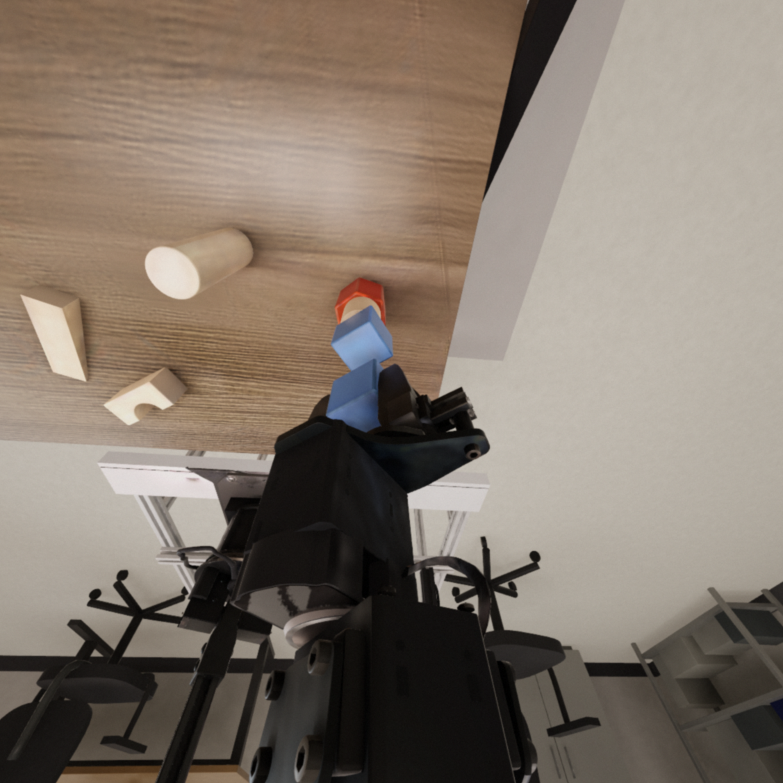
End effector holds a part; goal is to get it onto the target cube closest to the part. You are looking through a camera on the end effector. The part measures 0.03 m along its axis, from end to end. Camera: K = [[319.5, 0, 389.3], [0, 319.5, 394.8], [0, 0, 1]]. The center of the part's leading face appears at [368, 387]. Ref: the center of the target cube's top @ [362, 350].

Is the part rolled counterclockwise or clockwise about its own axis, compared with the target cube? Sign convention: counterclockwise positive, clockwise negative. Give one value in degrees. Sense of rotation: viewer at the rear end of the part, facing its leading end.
1
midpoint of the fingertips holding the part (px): [367, 393]
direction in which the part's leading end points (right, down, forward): [-0.02, -0.59, 0.81]
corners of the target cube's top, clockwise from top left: [329, 344], [370, 320], [394, 356], [355, 377]
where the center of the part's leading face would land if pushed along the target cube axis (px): [369, 363]
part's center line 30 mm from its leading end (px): [366, 422]
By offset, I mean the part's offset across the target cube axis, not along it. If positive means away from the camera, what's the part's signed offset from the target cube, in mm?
+9 mm
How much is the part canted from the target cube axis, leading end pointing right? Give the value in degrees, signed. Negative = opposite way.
0
